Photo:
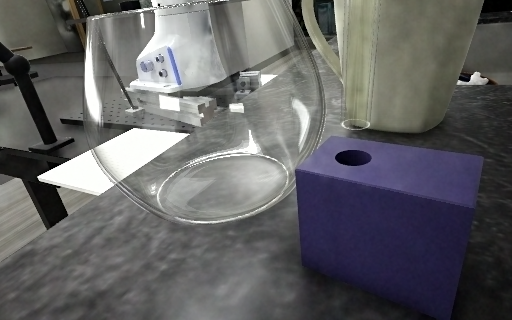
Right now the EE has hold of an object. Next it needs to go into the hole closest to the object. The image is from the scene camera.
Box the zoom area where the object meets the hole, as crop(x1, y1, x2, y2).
crop(280, 0, 490, 210)
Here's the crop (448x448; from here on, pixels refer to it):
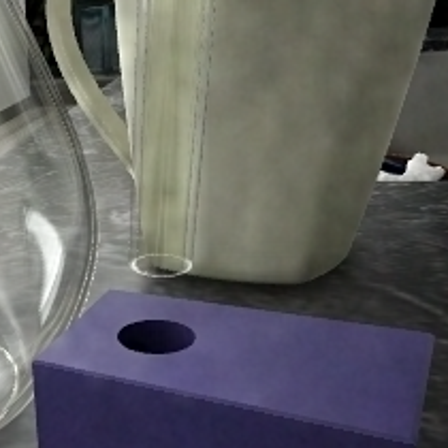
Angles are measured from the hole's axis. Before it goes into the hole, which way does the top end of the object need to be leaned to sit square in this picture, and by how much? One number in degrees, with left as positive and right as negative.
2°
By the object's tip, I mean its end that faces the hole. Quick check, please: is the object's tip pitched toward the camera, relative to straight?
No
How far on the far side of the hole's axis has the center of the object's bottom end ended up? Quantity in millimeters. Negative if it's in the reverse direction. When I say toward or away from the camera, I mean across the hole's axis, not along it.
8.8
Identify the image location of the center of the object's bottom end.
(159, 265)
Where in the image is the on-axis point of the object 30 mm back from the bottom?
(171, 74)
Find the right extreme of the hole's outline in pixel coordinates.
(195, 336)
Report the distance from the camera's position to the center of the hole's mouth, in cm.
11.6 cm
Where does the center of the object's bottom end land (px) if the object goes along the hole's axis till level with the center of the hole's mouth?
(158, 312)
